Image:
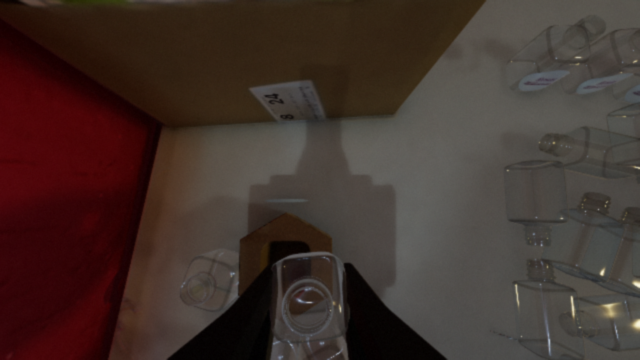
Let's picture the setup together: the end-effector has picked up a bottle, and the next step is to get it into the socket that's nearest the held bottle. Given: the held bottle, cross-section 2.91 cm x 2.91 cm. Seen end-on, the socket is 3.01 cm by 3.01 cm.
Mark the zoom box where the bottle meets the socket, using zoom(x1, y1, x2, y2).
zoom(250, 200, 410, 360)
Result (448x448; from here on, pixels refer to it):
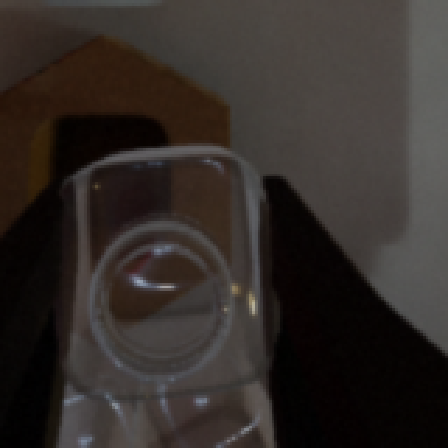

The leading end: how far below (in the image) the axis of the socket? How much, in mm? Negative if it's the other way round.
4

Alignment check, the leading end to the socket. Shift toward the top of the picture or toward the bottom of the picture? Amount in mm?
Up, 4 mm

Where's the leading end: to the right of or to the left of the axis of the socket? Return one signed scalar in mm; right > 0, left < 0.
15

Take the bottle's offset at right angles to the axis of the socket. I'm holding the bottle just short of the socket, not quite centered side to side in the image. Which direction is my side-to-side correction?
Leftward.

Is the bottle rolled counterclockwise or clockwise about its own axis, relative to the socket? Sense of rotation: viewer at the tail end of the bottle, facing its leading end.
Counterclockwise

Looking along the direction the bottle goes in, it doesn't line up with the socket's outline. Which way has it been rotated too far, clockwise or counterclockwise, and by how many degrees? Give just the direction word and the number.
counterclockwise 5

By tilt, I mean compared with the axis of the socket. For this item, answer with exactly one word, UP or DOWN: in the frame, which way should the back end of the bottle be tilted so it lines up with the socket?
DOWN

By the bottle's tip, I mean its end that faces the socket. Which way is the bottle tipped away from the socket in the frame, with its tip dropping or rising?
dropping

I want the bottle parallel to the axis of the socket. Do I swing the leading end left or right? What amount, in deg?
Right, 1 deg

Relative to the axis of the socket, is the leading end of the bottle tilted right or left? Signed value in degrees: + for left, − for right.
1
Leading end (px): [169, 229]
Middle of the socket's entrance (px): [99, 186]
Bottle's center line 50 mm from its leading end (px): [162, 290]
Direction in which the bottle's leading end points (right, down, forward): [-0.02, 0.23, 0.97]

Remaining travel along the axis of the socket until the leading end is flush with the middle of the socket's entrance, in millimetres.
Unclear from nearly end-on: probably 14 to 32 mm. A look from the side would settle it.
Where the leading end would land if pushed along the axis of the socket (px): [172, 205]
